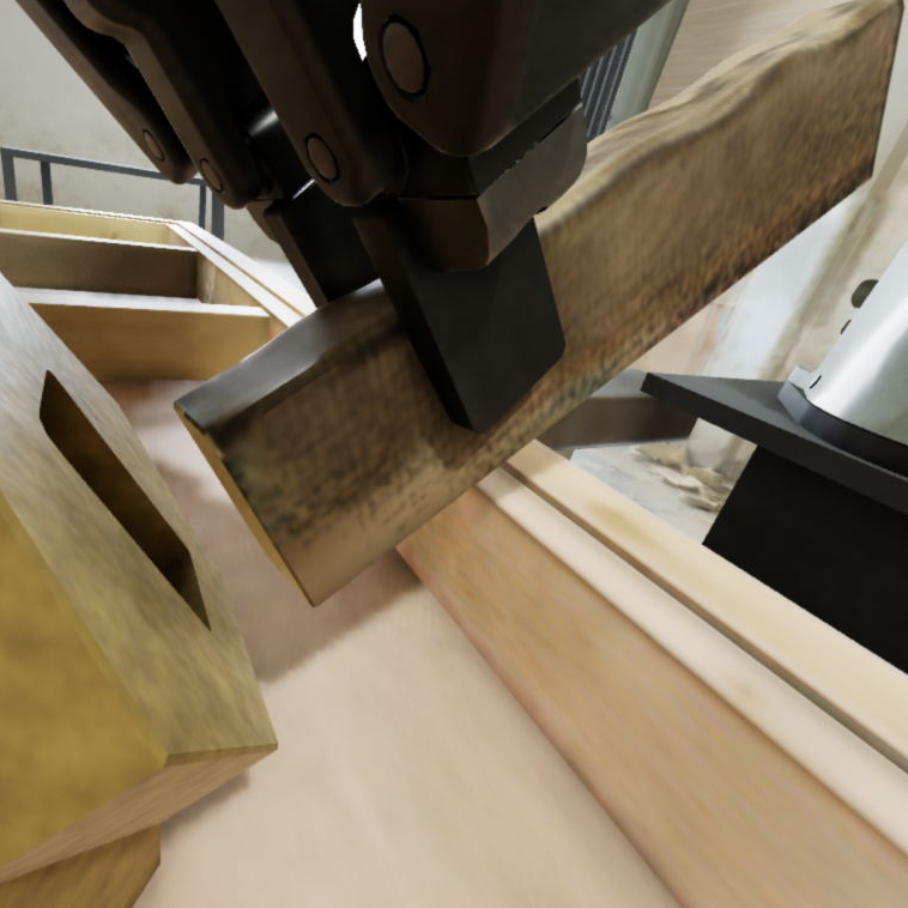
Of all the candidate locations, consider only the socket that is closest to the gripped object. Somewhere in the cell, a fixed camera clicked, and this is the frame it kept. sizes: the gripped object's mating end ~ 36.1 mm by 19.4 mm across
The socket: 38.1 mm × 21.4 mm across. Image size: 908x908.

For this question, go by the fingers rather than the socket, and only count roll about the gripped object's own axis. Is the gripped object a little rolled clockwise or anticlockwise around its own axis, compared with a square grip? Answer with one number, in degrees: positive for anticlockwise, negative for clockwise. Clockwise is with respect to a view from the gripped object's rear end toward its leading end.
-3
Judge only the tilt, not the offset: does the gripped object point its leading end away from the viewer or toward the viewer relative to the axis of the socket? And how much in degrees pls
8 degrees toward
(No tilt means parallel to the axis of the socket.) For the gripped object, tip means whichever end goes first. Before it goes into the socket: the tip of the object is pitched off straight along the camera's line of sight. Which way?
Toward the lens
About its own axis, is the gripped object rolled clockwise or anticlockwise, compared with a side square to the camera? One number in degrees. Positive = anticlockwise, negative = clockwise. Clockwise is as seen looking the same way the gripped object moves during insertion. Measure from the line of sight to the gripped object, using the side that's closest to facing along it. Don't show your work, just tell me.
33
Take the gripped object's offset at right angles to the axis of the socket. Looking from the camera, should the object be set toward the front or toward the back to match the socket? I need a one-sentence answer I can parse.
It should be set toward the front.
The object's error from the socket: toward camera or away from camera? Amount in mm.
Away from camera, 8 mm.
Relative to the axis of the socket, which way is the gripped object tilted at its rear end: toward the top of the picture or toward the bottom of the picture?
up
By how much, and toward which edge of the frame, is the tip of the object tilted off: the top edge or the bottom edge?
4° toward the bottom edge
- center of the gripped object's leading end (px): [243, 509]
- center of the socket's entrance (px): [132, 503]
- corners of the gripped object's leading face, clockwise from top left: [167, 400], [208, 438], [314, 611], [266, 555]
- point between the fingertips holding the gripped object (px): [451, 369]
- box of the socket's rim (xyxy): [36, 365, 212, 634]
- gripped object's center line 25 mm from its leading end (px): [365, 424]
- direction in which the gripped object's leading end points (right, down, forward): [-0.79, 0.57, -0.23]
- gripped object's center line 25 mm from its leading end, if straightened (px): [377, 431]
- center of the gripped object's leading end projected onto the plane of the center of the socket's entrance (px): [174, 549]
